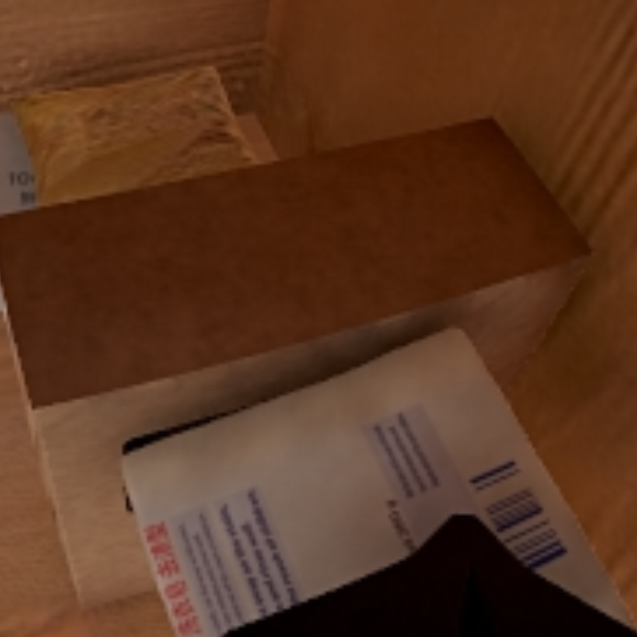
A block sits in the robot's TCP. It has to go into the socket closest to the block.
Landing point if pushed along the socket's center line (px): (291, 414)

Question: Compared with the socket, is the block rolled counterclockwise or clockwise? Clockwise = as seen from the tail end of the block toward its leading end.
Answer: Counterclockwise

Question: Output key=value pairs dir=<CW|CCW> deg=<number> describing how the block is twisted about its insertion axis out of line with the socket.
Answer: dir=CCW deg=13.4

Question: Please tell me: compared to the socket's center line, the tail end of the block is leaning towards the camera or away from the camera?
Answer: Towards

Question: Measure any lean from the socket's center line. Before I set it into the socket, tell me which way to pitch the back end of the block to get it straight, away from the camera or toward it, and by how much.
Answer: Away from the camera by 2.2°

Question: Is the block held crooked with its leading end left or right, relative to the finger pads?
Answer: Left

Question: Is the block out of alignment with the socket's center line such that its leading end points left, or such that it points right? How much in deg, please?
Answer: 0.2 deg right
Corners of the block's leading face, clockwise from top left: (114, 450), (453, 317), (444, 399), (158, 514)
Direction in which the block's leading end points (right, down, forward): [-0.37, -0.64, 0.68]
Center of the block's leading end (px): (297, 425)
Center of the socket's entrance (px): (288, 435)
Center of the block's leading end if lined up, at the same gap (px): (293, 446)

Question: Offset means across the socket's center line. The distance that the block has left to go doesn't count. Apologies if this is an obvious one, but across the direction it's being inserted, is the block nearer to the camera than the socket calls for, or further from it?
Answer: nearer

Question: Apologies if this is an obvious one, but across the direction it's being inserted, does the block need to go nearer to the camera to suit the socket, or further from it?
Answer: further

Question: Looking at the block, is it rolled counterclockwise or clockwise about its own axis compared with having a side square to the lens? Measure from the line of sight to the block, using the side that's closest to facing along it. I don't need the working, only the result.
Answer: Clockwise
